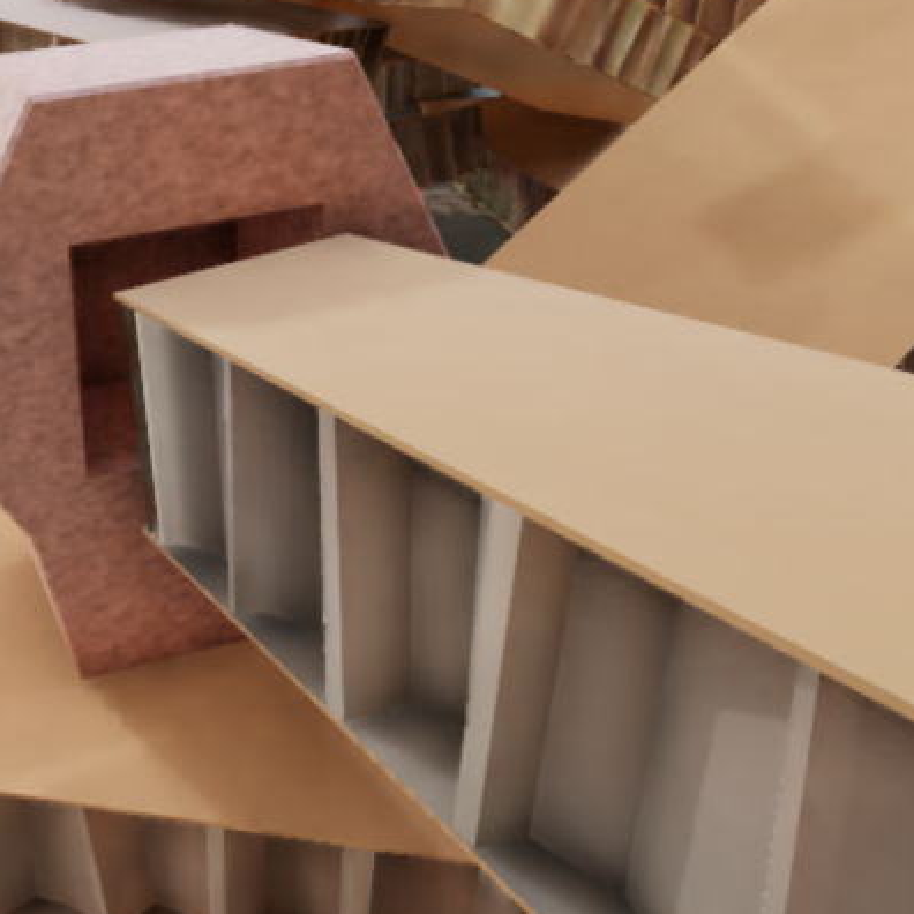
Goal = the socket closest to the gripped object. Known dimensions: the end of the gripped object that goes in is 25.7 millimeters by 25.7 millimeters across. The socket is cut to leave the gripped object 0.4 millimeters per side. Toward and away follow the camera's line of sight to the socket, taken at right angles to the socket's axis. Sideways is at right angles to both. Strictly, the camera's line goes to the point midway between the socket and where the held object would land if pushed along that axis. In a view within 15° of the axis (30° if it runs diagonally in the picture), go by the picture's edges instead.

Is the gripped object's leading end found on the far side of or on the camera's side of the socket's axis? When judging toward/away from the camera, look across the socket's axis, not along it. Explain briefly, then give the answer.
Leading end at (242, 385), socket at (200, 347)
Gap along the axis ≈ 4.9 mm
Pushed straight in, it lands at (222, 365)
Its miss has a component of 28.7 px away from the camera
Scale that way ≈ 7.93 px/mm
Offset = 28.7 / 7.93 = 3.6 mm
So: Far side
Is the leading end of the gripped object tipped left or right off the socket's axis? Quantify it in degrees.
Left, 10°
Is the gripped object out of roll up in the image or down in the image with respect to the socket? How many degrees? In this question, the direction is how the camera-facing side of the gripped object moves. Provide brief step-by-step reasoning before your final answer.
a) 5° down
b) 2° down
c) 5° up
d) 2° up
Across its leading end, its midline runs from (234, 262) to (249, 495)
Matched to the socket, that would run from (237, 261) to (246, 496)
So it's rolled about 2° down in the image
So: b
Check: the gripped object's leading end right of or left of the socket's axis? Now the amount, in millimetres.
Right, 0.3 mm
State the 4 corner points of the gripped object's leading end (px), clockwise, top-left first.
(113, 293), (346, 233), (350, 462), (141, 531)
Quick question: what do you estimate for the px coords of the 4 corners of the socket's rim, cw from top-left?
(68, 245), (324, 203), (311, 432), (86, 479)
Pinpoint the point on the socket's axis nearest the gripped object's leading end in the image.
(219, 366)
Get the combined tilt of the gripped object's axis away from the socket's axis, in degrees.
10°
